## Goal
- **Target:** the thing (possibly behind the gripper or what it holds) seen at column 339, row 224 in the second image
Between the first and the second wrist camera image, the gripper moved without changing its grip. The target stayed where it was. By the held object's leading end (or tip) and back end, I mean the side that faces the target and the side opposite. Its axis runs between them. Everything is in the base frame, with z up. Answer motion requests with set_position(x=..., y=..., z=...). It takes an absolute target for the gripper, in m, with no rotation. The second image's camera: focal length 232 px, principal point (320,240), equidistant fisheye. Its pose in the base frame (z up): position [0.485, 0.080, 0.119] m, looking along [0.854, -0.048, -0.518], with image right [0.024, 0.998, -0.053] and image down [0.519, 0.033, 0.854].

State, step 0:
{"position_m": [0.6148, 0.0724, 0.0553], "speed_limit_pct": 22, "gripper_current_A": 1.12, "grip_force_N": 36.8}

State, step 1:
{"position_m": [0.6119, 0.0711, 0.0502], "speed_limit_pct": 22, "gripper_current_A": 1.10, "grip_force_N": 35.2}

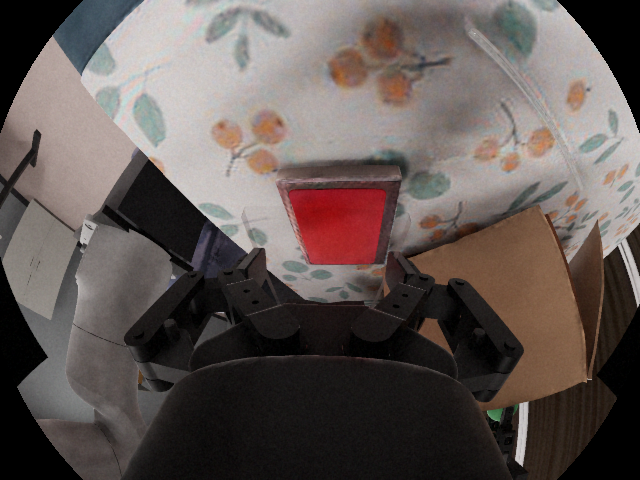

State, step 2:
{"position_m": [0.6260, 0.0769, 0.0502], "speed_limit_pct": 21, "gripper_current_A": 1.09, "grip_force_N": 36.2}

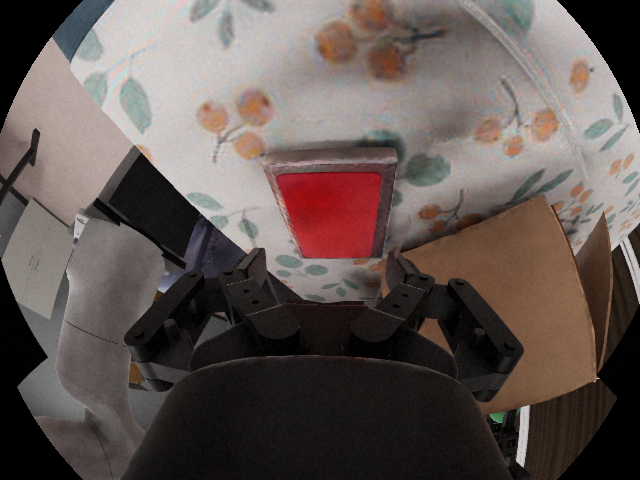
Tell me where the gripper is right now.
[0.6260, 0.0769, 0.0502]
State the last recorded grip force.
36.2 N
